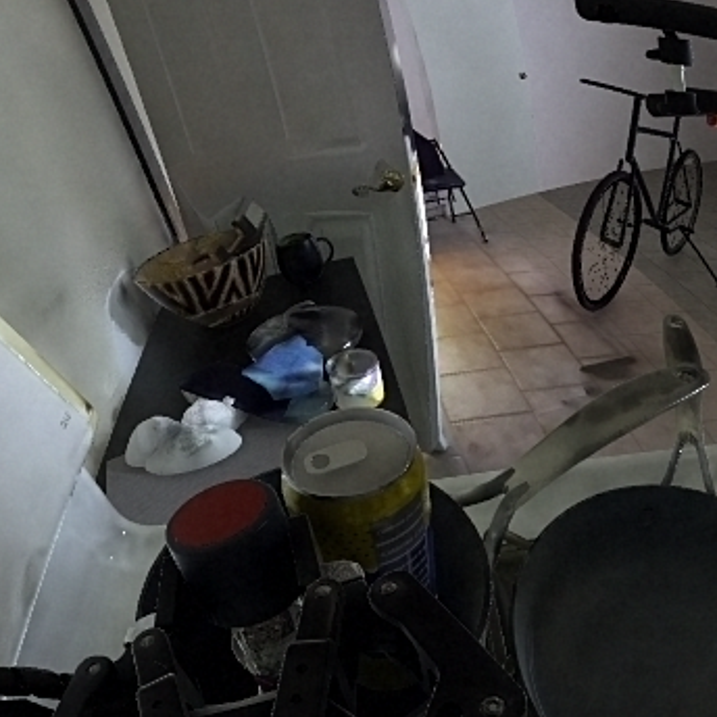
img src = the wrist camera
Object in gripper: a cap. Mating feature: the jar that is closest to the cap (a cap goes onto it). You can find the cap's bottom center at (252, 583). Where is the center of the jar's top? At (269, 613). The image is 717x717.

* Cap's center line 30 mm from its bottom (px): (222, 520)
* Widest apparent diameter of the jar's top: 82 px
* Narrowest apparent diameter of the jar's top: 64 px
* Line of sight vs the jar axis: 38°
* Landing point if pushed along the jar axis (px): (269, 619)
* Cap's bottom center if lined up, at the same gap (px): (251, 577)
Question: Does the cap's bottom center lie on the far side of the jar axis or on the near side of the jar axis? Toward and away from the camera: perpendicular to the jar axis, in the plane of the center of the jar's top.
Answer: Near side
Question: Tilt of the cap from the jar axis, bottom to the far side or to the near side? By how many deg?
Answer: Near side, 10°
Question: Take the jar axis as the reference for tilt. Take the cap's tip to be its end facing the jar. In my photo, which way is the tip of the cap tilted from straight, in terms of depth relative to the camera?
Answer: Toward the camera
